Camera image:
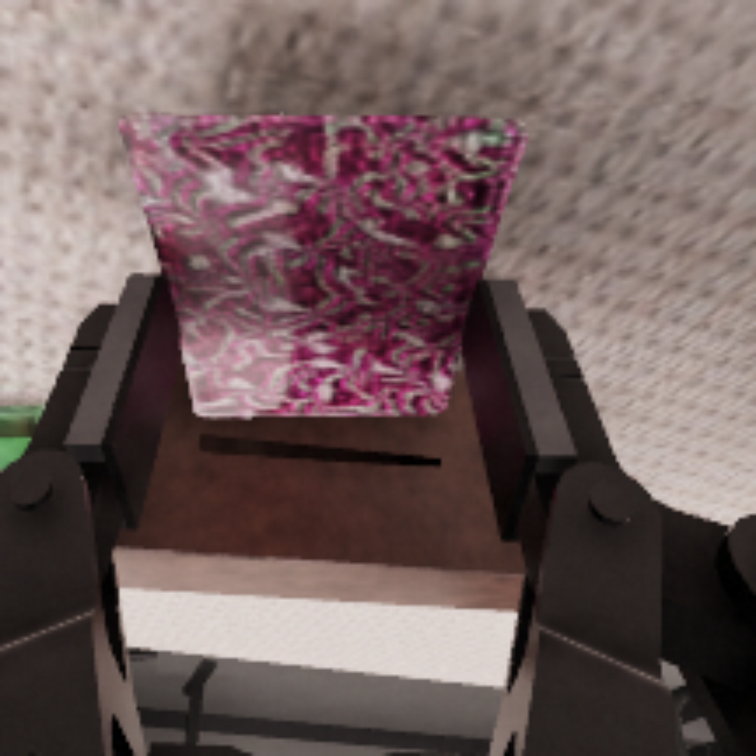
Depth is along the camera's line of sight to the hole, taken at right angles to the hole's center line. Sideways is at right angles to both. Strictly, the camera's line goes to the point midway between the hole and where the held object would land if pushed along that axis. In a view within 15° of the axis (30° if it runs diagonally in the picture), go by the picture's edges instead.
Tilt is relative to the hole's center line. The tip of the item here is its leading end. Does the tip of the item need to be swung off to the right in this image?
No.
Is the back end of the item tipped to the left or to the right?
left
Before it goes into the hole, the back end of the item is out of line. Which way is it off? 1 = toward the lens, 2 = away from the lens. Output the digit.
1
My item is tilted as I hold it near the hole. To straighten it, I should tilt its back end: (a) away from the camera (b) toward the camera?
a
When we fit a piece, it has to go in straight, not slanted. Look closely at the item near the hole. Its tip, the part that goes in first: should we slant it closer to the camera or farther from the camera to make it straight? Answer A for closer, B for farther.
A
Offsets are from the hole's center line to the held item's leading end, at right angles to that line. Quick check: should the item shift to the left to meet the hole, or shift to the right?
It should shift to the right.
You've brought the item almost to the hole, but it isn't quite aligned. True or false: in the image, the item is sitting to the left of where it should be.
True
